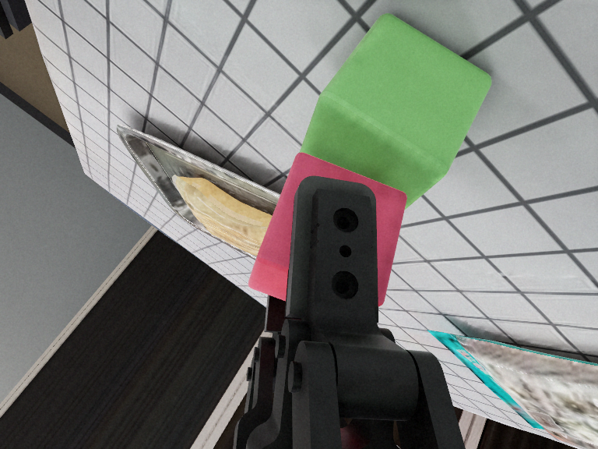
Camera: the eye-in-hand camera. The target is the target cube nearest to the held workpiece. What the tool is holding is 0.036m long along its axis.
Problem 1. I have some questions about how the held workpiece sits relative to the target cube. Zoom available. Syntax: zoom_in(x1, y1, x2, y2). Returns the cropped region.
zoom_in(220, 0, 530, 310)
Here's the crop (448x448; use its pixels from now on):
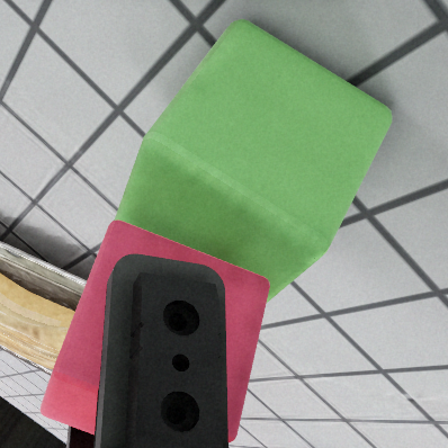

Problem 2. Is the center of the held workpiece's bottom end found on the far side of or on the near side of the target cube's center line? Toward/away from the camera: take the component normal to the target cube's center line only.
Near side

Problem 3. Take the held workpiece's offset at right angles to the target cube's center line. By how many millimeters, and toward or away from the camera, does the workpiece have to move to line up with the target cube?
7 mm away from the camera.

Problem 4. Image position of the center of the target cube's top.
(197, 248)

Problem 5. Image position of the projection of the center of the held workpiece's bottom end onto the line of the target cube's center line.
(166, 297)

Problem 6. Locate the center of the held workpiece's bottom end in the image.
(169, 282)

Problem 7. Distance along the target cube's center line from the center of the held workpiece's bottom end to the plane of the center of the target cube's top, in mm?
17 mm

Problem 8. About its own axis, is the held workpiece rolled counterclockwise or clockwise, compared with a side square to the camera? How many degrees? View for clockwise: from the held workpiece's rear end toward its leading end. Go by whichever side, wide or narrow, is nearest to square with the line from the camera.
Clockwise, 9°

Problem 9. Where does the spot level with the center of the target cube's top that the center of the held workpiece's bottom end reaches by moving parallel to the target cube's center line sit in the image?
(201, 232)

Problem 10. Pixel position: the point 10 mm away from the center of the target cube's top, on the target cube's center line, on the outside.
(179, 277)

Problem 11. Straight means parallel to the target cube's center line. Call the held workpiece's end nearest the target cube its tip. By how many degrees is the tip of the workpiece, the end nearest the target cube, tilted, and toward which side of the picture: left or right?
13° to the left
